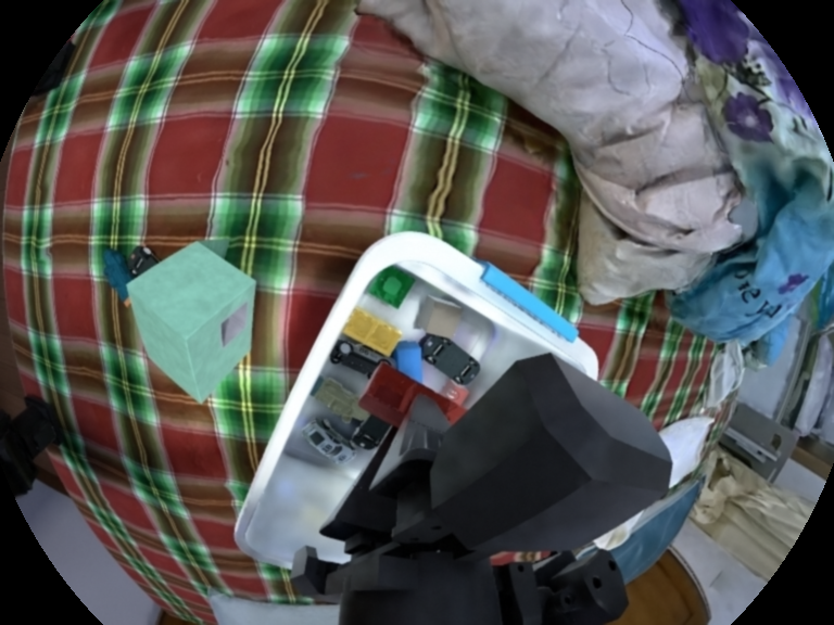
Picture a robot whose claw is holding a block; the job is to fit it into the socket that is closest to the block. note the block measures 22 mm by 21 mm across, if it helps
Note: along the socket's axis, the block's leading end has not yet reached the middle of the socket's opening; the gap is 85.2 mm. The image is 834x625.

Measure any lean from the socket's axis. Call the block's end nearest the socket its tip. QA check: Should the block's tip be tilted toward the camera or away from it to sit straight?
The tip should be tilted 4° away from the camera.
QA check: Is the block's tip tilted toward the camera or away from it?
The tip is tilted 4° toward the camera.
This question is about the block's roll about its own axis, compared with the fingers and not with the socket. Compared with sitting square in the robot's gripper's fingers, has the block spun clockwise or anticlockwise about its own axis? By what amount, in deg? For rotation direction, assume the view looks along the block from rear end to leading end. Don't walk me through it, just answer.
23 deg anticlockwise
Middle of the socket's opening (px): x=234, y=325
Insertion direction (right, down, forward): [-0.87, -0.50, -0.05]
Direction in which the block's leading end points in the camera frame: [-0.84, -0.53, -0.10]
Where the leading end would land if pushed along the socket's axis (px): x=243, y=305
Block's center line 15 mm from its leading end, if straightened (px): x=392, y=396
